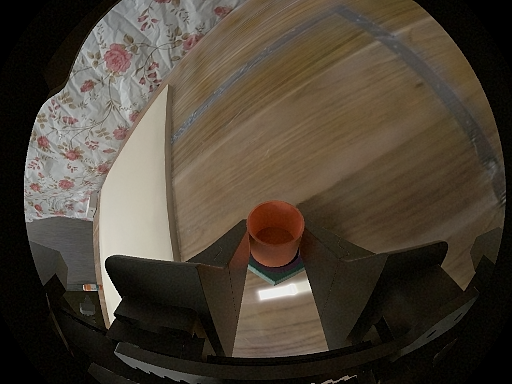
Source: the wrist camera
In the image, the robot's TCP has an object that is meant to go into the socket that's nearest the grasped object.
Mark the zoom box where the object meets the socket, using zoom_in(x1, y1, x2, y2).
zoom_in(220, 210, 330, 320)
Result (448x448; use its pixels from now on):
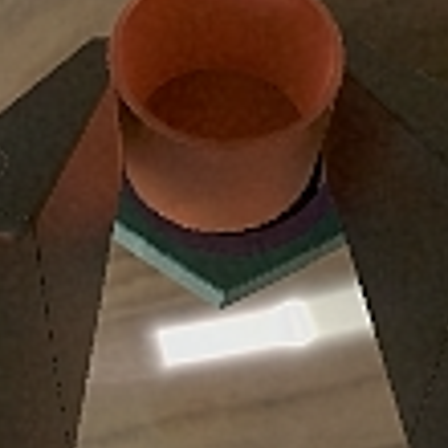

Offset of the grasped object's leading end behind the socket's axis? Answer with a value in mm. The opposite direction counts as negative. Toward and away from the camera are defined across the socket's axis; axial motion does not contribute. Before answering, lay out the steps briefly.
Leading end at (218, 146), socket at (233, 135)
Gap along the axis ≈ 7.1 mm
Pushed straight in, it lands at (217, 160)
Its miss has a component of 26.1 px toward the viewer
Scale that way ≈ 6.07 px/mm
Offset = 26.1 / 6.07 = 4.3 mm
Final answer: -4.3

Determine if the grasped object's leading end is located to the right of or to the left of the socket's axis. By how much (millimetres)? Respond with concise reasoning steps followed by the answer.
Leading end at (218, 146), socket at (233, 135)
Gap along the axis ≈ 7.1 mm
Pushed straight in, it lands at (217, 160)
Its miss has a component of 13.5 px to the left
Scale that way ≈ 6.43 px/mm
Offset = 13.5 / 6.43 = 2.1 mm
Final answer: Left, 2.1 mm

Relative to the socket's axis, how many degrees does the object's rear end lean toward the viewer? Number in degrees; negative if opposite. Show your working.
If it were straight, the object would be seen about 18° from end-on
It's seen about 29° from end-on
Its rear end leans 29 - 18 = 11° away from the viewer, so its leading end points toward the viewer
Final answer: -11
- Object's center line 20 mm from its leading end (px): (225, 70)
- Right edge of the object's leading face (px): (315, 153)
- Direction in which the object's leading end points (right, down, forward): [0.03, 0.70, 0.71]
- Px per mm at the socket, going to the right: 6.4
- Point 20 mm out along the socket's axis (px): (238, 88)
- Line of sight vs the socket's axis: 18°
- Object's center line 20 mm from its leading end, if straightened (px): (221, 98)
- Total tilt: 11°
